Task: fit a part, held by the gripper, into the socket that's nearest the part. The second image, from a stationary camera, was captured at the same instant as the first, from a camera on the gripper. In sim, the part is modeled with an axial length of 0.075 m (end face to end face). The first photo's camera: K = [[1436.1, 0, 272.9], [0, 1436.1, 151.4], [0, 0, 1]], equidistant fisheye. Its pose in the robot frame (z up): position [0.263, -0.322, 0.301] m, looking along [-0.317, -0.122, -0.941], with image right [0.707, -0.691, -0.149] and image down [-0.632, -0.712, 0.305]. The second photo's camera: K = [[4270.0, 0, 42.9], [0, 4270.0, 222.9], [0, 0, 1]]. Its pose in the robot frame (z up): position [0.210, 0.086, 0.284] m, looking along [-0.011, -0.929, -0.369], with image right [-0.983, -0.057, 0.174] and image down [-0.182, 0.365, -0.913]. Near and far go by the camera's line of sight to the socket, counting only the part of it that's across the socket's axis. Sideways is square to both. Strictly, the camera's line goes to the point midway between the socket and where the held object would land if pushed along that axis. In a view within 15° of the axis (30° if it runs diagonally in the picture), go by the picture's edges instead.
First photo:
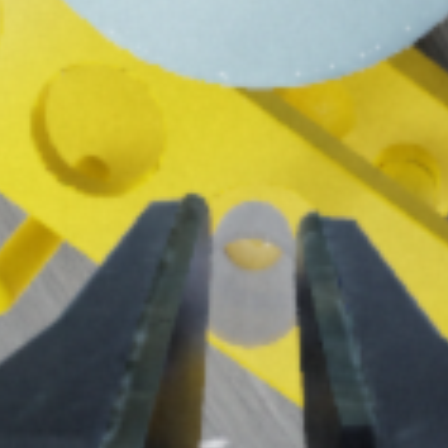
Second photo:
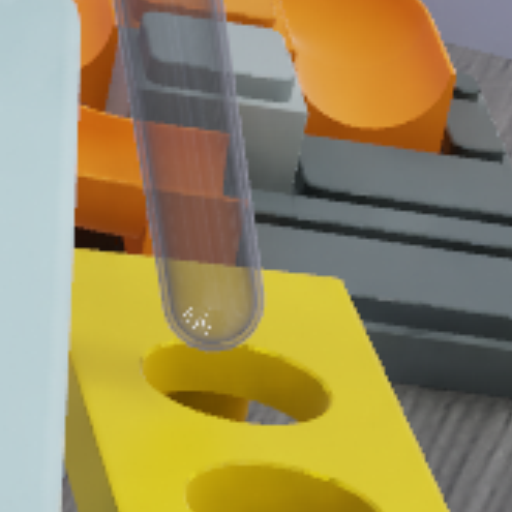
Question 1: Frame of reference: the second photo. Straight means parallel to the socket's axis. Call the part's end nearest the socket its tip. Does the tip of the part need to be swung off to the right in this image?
No.
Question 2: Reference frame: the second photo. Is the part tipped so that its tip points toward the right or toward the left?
Its tip points toward the right.
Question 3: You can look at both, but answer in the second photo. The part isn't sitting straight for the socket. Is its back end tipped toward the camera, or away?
Toward
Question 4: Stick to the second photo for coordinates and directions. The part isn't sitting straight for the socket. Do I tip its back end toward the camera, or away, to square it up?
Away
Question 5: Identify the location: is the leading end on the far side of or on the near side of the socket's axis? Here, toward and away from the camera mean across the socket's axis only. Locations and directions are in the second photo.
near side
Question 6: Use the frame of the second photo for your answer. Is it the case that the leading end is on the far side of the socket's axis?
no
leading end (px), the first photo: [254, 235]
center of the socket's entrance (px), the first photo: [261, 248]
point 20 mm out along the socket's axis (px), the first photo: [239, 299]
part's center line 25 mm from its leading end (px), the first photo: [253, 249]
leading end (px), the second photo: [220, 344]
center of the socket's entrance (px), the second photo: [236, 381]
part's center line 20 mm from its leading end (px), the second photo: [196, 187]
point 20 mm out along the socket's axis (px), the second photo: [270, 220]
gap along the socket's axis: 5 mm
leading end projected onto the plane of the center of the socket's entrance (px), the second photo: [211, 387]
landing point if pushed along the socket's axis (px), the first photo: [259, 223]
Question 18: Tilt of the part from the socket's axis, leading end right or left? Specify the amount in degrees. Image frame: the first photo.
left, 2°
